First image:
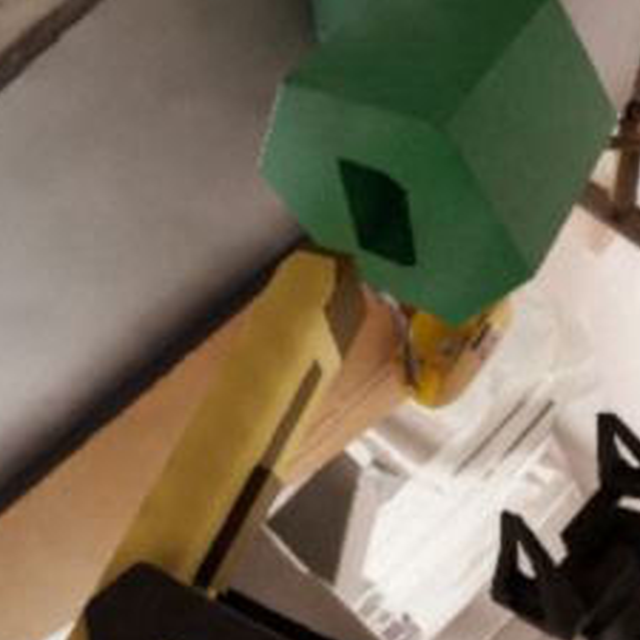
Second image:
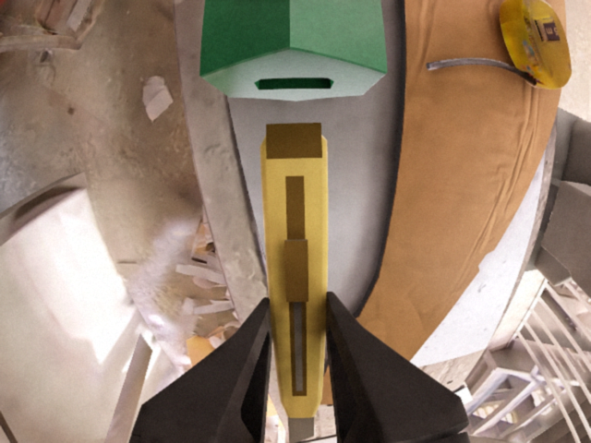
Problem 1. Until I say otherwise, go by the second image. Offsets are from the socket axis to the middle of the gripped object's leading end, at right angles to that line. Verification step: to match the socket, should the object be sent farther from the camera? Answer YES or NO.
YES
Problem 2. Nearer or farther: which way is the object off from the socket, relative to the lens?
Nearer
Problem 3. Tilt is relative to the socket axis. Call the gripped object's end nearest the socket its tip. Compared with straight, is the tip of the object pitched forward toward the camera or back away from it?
The tip is pitched back away from the camera.
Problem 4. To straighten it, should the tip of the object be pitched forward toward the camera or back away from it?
The tip should be pitched forward toward the camera.
